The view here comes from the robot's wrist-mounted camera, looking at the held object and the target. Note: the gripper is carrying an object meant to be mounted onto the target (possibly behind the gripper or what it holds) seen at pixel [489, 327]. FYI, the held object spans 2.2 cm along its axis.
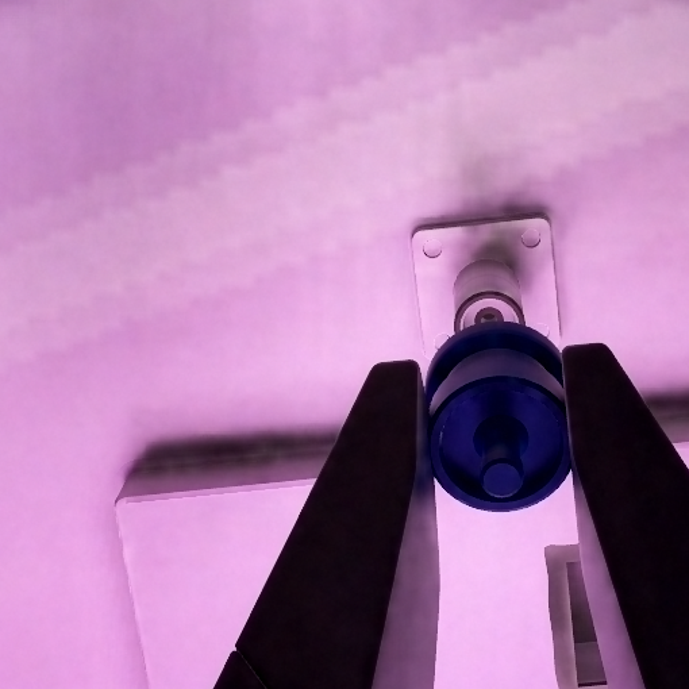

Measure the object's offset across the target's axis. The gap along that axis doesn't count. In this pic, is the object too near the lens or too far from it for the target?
Too near
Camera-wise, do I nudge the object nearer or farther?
farther
